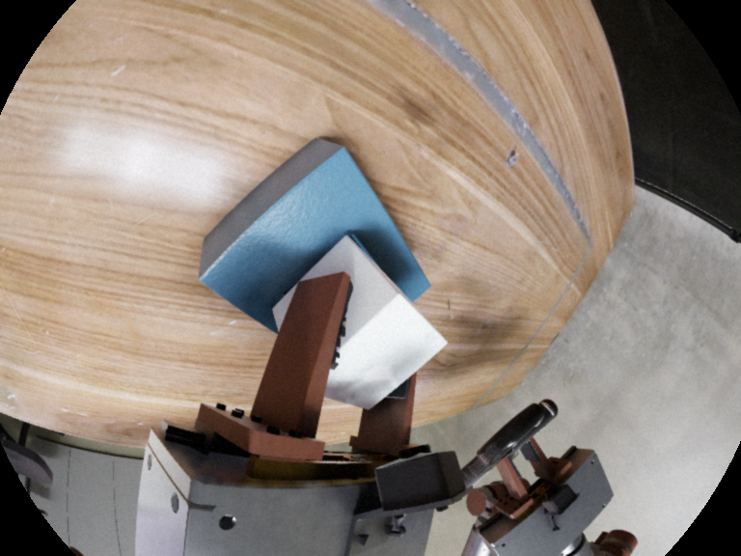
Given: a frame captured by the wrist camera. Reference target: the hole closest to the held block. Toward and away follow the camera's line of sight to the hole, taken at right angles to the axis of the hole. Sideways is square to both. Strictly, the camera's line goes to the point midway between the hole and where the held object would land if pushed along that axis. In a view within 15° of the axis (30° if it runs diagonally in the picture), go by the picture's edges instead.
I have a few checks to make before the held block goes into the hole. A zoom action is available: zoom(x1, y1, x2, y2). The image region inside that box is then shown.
zoom(220, 160, 450, 390)
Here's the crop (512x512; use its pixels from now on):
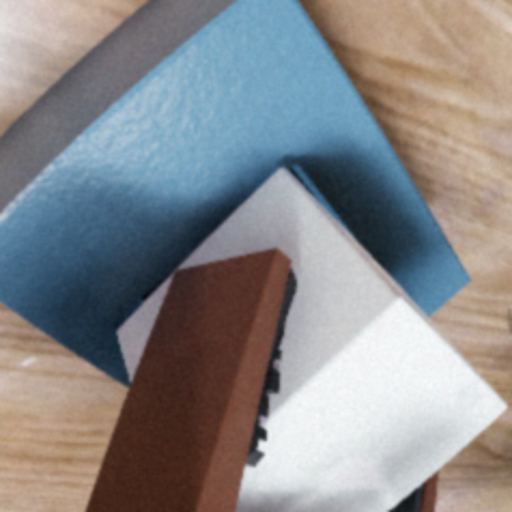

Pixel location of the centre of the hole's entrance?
(266, 308)

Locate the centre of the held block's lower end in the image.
(265, 304)

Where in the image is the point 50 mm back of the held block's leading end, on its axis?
(358, 452)

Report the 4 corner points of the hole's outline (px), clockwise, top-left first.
(110, 325), (296, 162), (397, 292), (245, 418)

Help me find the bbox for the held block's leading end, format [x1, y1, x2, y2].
[114, 163, 395, 411]

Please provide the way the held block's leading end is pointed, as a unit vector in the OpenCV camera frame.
[-0.43, -0.52, 0.74]

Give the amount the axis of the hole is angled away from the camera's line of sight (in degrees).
43 deg

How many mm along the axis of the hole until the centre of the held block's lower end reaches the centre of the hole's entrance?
3 mm

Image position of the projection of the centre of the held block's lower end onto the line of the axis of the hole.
(271, 315)

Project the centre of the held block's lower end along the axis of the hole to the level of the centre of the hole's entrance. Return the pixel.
(260, 296)

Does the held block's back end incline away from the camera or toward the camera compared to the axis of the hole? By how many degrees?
toward, 1 deg

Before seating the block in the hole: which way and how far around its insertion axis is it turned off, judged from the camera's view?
counterclockwise 5°

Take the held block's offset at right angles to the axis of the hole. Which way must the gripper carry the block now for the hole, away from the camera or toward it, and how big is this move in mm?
Away from the camera, 4 mm.
